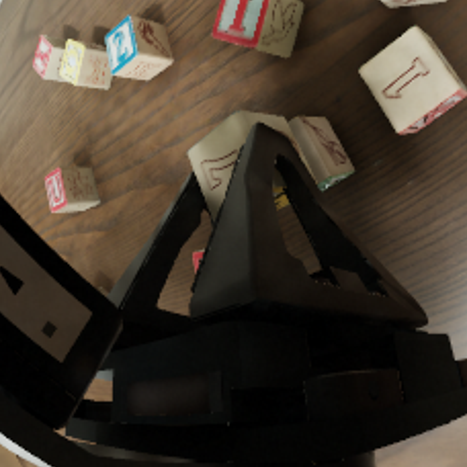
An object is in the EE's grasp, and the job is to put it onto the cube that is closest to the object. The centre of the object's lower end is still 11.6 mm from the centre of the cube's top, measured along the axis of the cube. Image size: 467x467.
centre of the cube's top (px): (286, 163)
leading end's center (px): (275, 168)
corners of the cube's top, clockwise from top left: (248, 149), (295, 115), (328, 178), (276, 208)
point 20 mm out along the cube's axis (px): (258, 166)
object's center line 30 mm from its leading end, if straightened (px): (227, 174)
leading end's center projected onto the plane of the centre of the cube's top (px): (290, 166)

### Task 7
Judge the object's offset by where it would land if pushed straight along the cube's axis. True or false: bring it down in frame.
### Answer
False

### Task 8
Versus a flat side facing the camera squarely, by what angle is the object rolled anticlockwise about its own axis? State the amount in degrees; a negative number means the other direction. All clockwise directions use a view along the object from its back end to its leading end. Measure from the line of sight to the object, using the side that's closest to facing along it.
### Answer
29

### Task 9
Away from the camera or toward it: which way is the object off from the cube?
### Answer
toward

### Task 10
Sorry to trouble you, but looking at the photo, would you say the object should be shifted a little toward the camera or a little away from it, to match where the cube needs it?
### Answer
away

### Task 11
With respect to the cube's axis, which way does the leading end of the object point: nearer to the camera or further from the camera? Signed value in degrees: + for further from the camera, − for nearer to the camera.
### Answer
-3

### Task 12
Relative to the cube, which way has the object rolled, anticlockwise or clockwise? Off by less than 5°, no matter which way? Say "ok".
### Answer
ok

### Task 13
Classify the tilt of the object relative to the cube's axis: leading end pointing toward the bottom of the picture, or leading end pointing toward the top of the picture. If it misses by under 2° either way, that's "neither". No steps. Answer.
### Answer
down
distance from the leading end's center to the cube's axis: 2.5 mm
